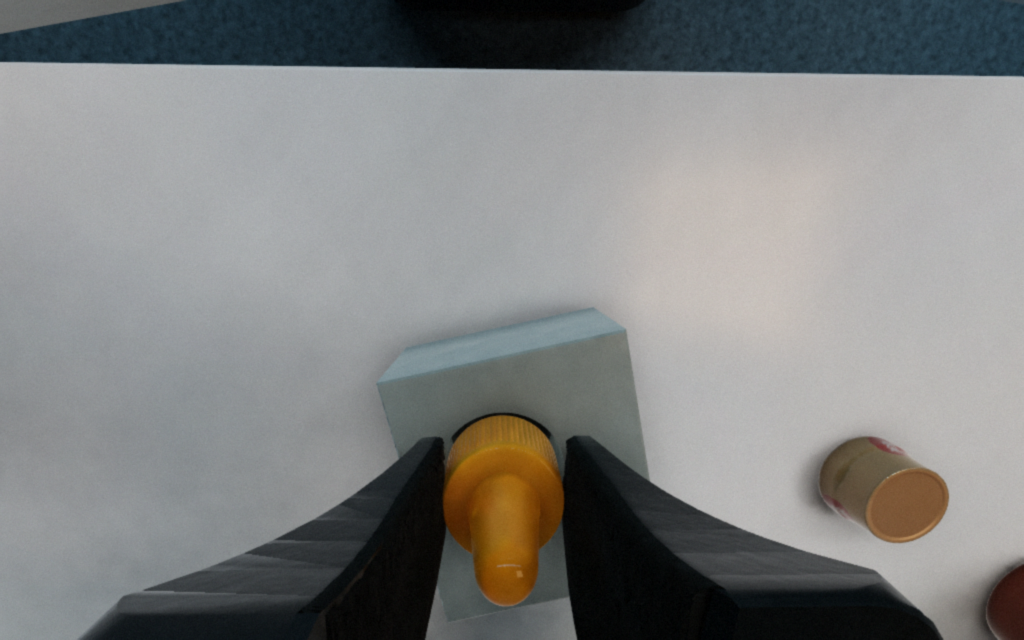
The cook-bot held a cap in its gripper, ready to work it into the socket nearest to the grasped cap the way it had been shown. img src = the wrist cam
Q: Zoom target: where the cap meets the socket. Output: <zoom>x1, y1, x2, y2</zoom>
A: <zoom>330, 290, 680, 640</zoom>
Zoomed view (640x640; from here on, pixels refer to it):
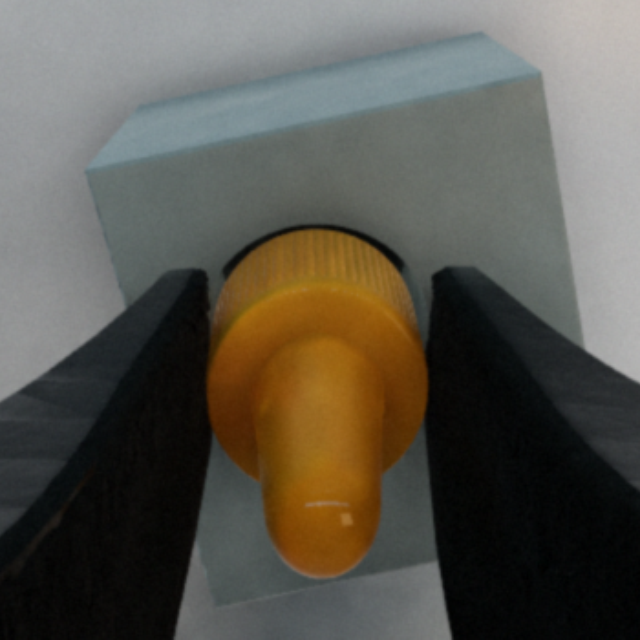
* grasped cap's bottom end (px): x=314, y=324
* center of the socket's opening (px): x=315, y=330
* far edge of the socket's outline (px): x=318, y=430
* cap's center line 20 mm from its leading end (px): x=317, y=394
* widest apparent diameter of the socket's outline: 227 px
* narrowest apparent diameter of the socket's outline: 204 px
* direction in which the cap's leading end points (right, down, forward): [-0.04, -0.08, 1.00]
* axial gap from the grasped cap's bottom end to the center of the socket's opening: 4.2 mm
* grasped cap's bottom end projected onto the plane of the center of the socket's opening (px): x=314, y=310
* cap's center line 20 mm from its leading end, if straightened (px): x=317, y=411
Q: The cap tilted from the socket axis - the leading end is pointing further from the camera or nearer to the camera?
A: further
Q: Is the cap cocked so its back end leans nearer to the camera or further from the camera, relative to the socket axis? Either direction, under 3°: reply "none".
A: nearer
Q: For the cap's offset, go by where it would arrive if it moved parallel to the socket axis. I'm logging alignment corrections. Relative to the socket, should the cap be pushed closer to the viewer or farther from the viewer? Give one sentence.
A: It should be pushed farther from the viewer.
